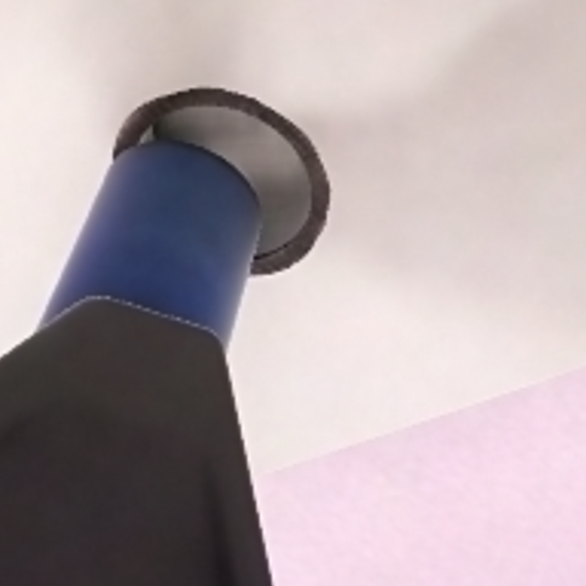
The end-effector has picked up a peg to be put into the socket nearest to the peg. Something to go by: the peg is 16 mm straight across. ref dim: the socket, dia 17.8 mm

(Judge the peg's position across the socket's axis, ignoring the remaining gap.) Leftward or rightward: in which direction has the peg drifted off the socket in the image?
Leftward
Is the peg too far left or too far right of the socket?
left
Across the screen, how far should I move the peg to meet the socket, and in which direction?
2.8 mm to the right
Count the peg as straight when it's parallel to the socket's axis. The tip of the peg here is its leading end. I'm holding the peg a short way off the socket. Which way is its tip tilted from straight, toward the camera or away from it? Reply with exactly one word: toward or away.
toward
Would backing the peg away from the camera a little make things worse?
Yes
